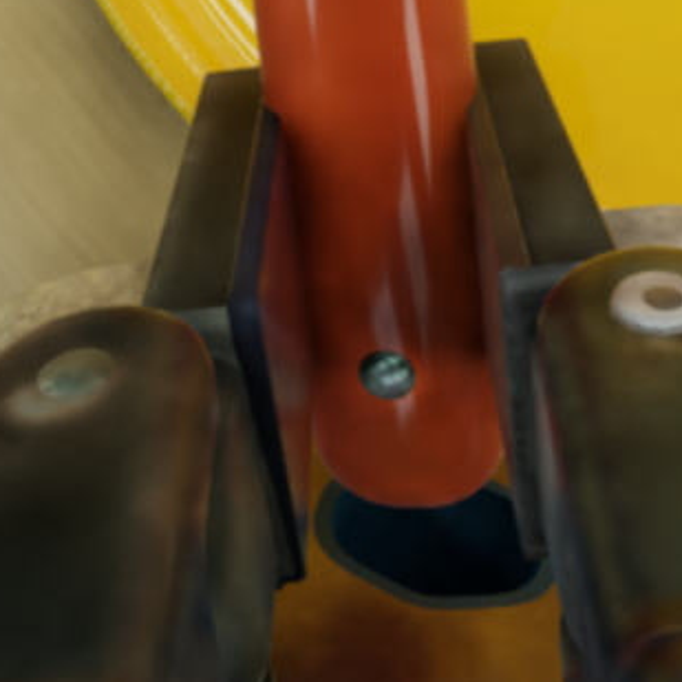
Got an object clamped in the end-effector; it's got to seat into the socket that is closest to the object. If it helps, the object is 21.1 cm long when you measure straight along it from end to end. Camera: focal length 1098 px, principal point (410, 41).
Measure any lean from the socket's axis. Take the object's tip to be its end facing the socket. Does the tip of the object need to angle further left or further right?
Further left
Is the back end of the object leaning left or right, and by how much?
Left, 13°
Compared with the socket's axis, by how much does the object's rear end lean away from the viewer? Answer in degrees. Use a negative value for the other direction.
-4
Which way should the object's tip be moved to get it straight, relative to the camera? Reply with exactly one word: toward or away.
toward
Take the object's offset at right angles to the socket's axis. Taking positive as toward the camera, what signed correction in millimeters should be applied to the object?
-2.9 mm
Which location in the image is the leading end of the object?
(419, 488)
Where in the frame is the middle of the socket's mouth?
(437, 529)
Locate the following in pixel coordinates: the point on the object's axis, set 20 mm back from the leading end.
(395, 296)
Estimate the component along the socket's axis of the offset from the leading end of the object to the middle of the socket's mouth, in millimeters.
6.4
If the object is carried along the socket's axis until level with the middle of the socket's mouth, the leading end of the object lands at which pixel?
(410, 546)
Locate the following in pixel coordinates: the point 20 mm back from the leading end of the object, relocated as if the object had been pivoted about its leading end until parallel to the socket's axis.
(449, 292)
